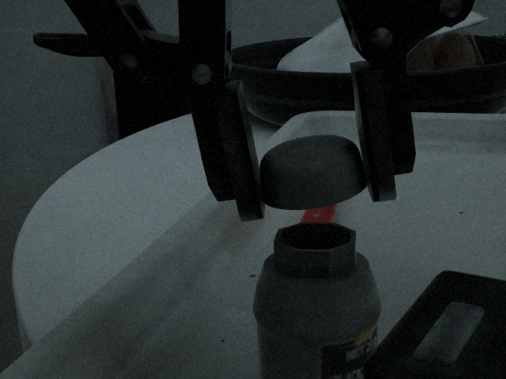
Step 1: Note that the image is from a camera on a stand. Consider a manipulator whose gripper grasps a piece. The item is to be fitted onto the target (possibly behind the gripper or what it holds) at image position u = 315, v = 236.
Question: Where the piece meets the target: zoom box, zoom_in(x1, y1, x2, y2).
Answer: zoom_in(230, 110, 410, 290)
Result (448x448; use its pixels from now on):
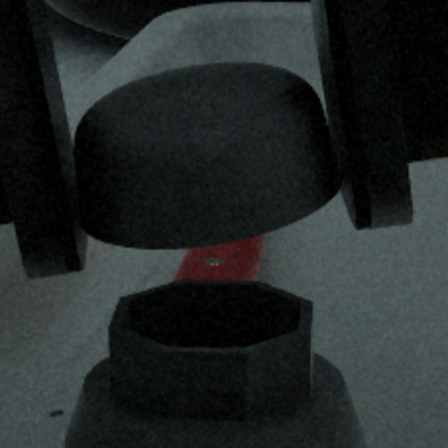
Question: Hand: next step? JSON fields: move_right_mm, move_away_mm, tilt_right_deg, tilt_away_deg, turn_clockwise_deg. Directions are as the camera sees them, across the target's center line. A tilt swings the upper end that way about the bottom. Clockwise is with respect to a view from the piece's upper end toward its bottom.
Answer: {"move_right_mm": 0.2, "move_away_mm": -1.7, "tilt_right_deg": 8, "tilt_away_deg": 3, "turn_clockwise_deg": 0}
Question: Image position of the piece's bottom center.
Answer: (208, 194)
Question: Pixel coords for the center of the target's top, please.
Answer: (212, 314)
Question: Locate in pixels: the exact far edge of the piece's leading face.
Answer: (207, 150)
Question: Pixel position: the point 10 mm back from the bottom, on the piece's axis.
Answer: (195, 114)
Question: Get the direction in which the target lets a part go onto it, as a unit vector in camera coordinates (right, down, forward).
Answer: [0.04, 0.95, 0.30]
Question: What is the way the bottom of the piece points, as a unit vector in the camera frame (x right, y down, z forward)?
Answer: [0.18, 0.92, 0.34]
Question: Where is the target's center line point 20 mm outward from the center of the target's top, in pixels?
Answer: (209, 151)
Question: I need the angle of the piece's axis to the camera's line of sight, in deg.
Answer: 69°
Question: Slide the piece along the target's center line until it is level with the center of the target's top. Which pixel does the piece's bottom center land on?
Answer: (210, 309)
